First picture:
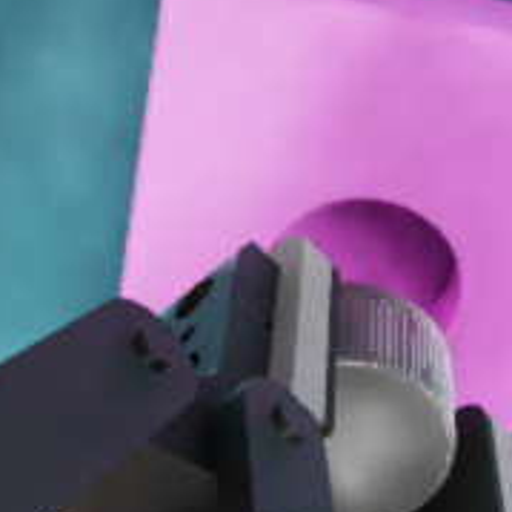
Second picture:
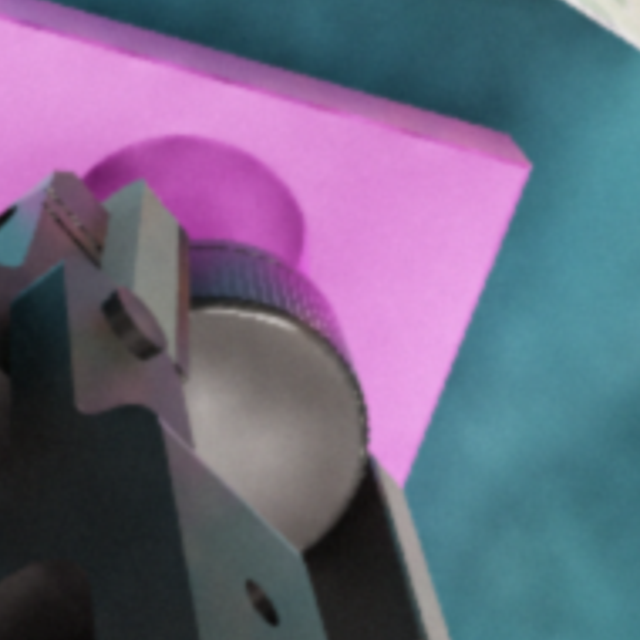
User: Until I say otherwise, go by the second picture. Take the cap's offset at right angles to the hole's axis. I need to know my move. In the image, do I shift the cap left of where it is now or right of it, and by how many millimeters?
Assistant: Left of it, 2.5 mm

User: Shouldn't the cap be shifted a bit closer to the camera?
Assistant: Yes

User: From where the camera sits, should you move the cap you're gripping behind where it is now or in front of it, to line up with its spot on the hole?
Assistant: In front
